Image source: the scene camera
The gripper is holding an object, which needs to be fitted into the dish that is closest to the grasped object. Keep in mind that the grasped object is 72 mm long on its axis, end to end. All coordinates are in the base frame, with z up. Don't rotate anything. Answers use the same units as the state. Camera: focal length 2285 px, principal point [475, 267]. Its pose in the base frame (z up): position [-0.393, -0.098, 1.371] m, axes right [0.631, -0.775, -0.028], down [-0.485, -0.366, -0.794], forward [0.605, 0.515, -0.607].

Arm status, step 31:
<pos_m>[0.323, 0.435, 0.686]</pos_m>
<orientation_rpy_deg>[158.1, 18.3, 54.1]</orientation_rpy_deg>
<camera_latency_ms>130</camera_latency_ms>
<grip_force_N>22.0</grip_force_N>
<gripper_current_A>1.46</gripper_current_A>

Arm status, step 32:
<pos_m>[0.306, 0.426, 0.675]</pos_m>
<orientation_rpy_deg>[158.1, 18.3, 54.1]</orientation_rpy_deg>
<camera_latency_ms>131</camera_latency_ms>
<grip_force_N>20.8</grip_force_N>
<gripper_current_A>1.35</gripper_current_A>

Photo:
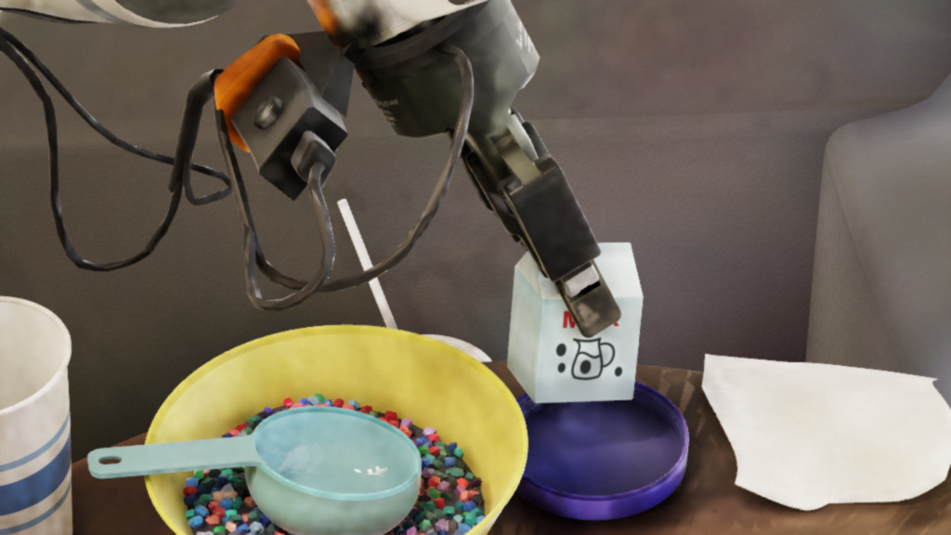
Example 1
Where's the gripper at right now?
[0.306, 0.426, 0.675]
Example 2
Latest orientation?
[158.1, 18.3, 54.1]
